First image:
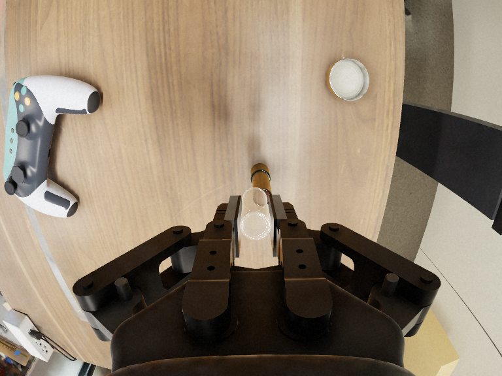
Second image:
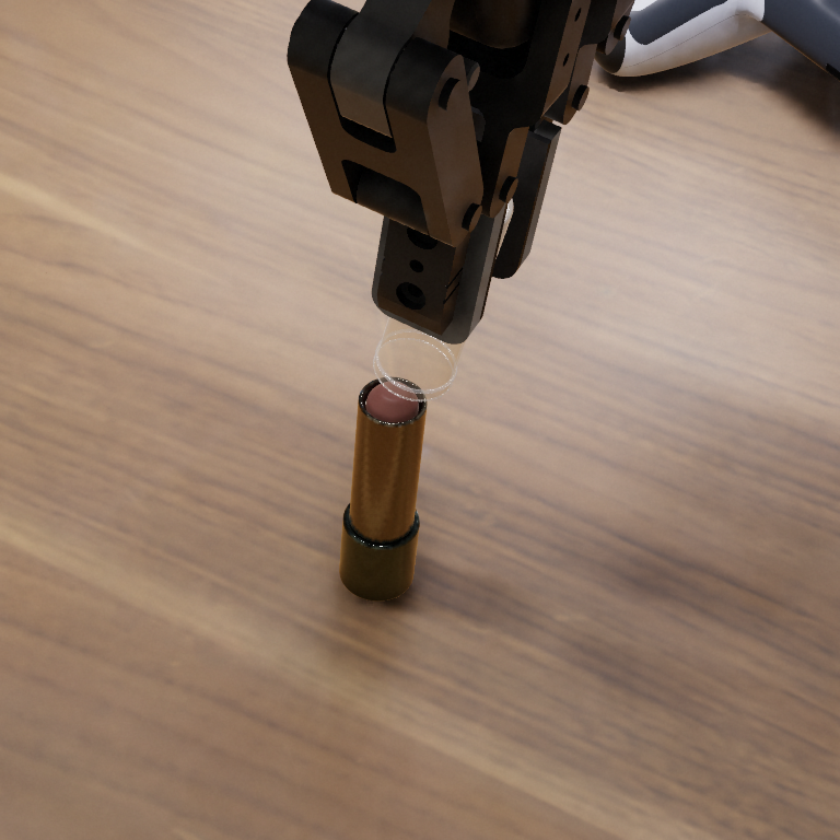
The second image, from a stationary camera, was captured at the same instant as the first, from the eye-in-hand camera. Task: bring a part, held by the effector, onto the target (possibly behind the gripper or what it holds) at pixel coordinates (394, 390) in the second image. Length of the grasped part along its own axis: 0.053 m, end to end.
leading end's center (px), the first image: (254, 199)
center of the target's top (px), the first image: (262, 199)
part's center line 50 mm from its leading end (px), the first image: (255, 224)
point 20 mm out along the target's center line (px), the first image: (264, 212)
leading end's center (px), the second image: (413, 369)
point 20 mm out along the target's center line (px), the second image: (400, 322)
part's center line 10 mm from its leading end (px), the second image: (423, 339)
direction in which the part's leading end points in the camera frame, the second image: [-0.22, 0.63, 0.75]
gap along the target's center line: 2 mm
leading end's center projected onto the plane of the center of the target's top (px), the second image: (412, 375)
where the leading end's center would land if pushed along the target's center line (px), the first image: (254, 198)
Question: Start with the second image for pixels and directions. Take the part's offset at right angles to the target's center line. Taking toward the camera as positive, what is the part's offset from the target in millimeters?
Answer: -5 mm
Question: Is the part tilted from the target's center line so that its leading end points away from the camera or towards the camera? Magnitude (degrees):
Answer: away, 3°
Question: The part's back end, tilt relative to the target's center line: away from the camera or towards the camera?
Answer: towards
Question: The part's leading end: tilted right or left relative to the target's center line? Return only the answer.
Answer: left
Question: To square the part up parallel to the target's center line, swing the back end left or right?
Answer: left
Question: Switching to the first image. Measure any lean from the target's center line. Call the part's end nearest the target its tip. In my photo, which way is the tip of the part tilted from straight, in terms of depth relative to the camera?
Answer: Away from the camera
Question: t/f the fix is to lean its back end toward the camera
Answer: false
